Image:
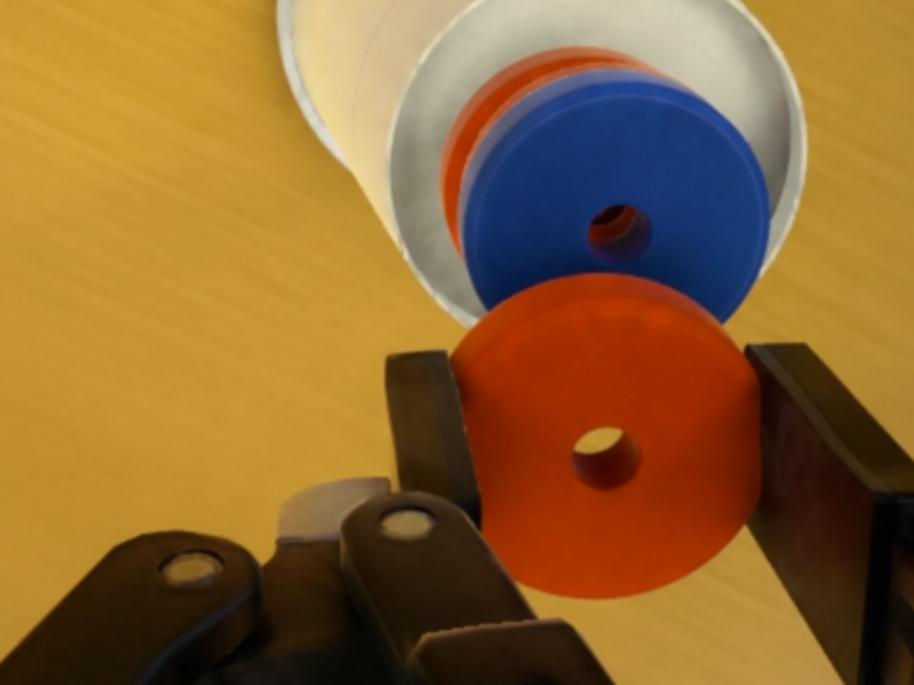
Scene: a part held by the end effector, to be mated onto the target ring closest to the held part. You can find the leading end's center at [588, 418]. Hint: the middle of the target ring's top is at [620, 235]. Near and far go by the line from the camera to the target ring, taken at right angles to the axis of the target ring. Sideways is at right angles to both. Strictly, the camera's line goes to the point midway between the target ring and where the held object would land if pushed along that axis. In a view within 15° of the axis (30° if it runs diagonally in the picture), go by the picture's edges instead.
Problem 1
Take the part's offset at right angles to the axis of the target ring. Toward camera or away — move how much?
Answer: 13 mm toward the camera.
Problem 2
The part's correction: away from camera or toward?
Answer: Toward the camera.
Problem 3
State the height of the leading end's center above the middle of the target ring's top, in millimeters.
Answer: 12
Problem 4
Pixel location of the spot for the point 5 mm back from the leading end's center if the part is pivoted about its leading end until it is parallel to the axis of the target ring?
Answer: [597, 438]
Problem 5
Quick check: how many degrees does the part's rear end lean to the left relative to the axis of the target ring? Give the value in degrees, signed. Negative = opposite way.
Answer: 1
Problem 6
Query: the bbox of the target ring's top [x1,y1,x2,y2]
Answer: [467, 87, 772, 375]
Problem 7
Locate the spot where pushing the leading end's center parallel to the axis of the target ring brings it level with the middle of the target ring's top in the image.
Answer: [569, 374]
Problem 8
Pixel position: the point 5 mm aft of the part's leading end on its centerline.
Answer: [597, 438]
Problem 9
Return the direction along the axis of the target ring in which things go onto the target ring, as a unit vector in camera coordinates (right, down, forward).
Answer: [-0.01, -0.29, 0.96]
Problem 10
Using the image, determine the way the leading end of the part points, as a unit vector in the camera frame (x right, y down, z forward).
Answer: [0.00, -0.30, 0.96]
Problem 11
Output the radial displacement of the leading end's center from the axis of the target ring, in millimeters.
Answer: 19
